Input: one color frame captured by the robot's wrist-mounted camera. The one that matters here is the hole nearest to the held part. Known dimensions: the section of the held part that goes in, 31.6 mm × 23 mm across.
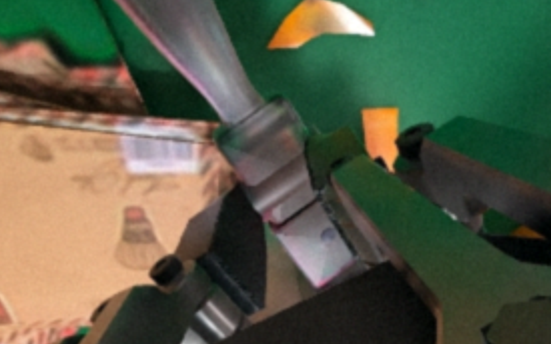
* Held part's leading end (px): (339, 254)
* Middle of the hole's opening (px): (343, 250)
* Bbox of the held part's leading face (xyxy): [300, 221, 383, 291]
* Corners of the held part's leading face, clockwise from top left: (300, 262), (358, 221), (383, 244), (317, 291)
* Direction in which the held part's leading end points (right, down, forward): [0.50, 0.71, 0.50]
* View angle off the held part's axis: 53 degrees
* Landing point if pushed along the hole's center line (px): (340, 256)
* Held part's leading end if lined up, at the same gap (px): (341, 248)
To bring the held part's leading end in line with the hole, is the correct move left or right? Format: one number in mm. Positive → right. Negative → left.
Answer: 2
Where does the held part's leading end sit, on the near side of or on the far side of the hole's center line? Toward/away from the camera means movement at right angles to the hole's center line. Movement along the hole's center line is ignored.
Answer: Near side
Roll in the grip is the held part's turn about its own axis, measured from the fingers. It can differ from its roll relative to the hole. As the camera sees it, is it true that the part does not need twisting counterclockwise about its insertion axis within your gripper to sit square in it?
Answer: Yes
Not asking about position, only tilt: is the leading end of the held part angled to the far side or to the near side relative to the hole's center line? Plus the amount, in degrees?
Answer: 3 degrees to the near side
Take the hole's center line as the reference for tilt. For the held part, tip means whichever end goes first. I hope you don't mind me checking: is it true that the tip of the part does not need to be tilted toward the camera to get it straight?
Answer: Yes
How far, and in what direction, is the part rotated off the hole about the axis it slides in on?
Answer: 12 degrees counterclockwise
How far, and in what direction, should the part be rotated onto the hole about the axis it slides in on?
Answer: 12 degrees clockwise
